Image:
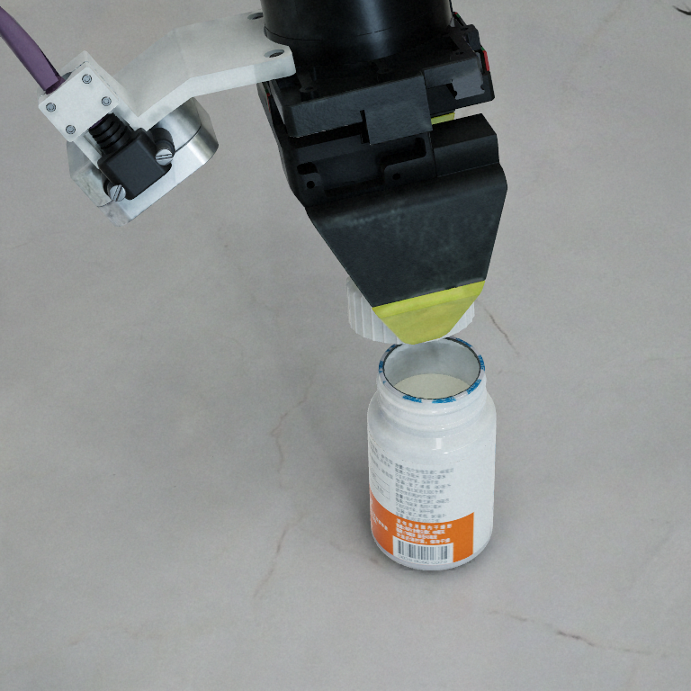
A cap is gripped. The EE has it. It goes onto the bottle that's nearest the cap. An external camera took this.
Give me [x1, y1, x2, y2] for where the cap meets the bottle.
[230, 190, 510, 470]
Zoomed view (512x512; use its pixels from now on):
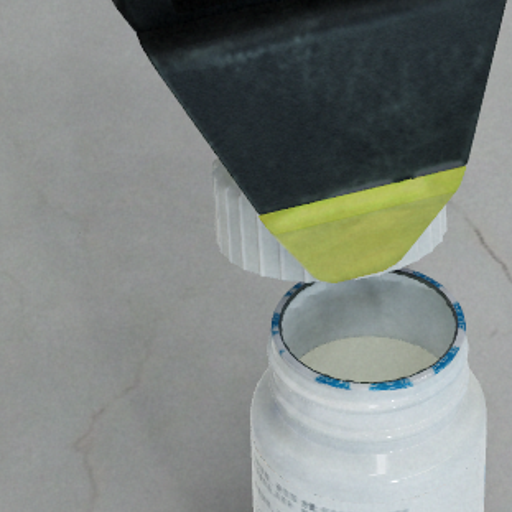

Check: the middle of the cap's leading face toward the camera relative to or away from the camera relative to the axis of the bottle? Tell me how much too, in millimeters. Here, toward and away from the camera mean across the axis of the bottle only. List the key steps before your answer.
Bottom at x=331, y=233, bottle at x=368, y=323
Gap along the axis ≈ 12.2 mm
Pushed straight on, it lands at x=332, y=284
Its miss has a component of 39.7 px away from the camera
Scale that way ≈ 3.55 px/mm
Offset = 39.7 / 3.55 = 11.2 mm
=> Away, 11.2 mm

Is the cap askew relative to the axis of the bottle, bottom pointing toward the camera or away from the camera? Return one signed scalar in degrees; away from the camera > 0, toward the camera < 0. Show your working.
Bottom at x=331, y=233
10 mm back along its center line: x=328, y=183
If it were straight, that would be at x=331, y=190
The difference has a component of 8.6 px away from the camera
At about 3.47 px/mm, that's 8.6 / 3.47 = 2.5 mm
Its rear end leans asin(2.5 / 10) = 14° that way, so its bottom points toward the camera
=> -14

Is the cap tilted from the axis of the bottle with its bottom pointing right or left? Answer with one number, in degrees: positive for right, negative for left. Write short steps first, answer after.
Bottom at x=331, y=233
10 mm back along its center line: x=328, y=183
If it were straight, that would be at x=331, y=190
The difference has a component of 3.0 px left
At about 5.54 px/mm, that's 3.0 / 5.54 = 0.5 mm
Its rear end leans asin(0.5 / 10) = 3° that way, so its bottom points right
=> 3

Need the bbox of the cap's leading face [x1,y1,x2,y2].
[216, 185, 446, 283]

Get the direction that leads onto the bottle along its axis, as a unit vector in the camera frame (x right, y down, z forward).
[0.03, 0.76, 0.65]

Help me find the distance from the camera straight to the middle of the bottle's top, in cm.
67.7 cm
